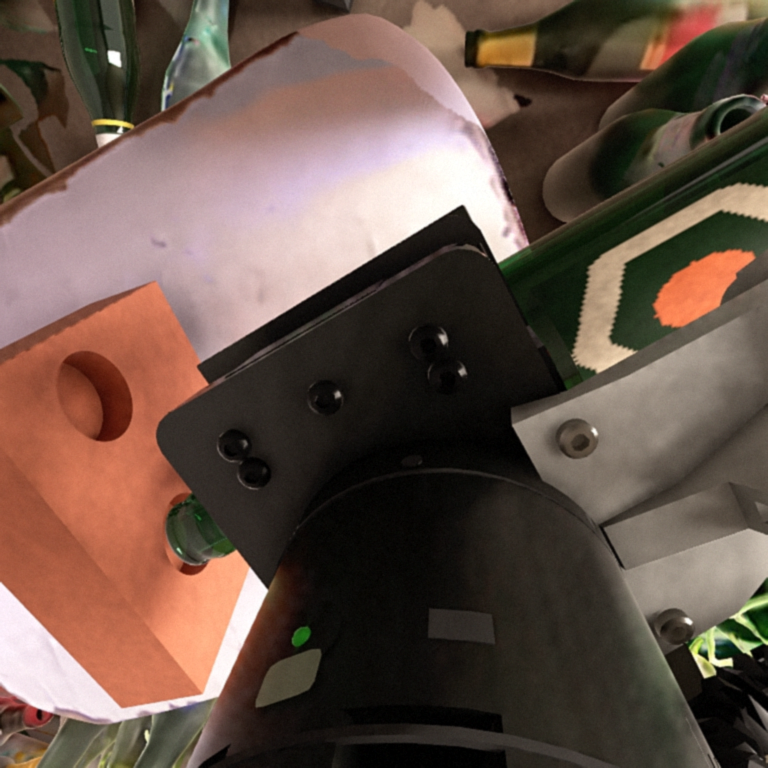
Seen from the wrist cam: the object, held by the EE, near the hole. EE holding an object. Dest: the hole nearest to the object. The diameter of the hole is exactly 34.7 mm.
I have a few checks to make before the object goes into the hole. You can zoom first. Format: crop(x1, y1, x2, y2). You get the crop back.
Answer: crop(90, 470, 270, 650)
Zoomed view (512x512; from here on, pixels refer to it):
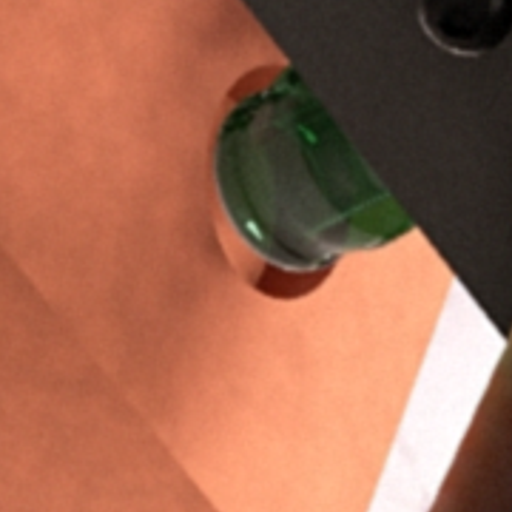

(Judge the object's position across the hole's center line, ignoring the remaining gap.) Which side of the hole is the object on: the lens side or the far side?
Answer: the lens side

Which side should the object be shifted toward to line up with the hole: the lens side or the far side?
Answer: the far side

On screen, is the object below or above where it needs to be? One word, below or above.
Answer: below

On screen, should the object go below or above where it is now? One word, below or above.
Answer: above

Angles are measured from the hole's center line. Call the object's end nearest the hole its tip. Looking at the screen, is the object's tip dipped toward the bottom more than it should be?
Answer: Yes

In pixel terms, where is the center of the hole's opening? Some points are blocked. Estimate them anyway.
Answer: (285, 178)

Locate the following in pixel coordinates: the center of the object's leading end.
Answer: (276, 186)

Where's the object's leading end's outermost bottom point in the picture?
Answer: (308, 273)

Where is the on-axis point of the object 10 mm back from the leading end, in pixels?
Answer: (333, 155)

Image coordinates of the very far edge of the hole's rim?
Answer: (350, 162)

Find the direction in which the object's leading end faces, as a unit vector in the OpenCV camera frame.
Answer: [-0.86, 0.48, 0.14]

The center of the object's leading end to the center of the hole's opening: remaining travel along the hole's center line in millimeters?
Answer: 6 mm

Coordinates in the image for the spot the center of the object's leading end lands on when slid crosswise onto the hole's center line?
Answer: (317, 170)

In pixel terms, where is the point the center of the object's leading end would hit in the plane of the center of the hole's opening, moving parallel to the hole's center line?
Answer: (243, 194)
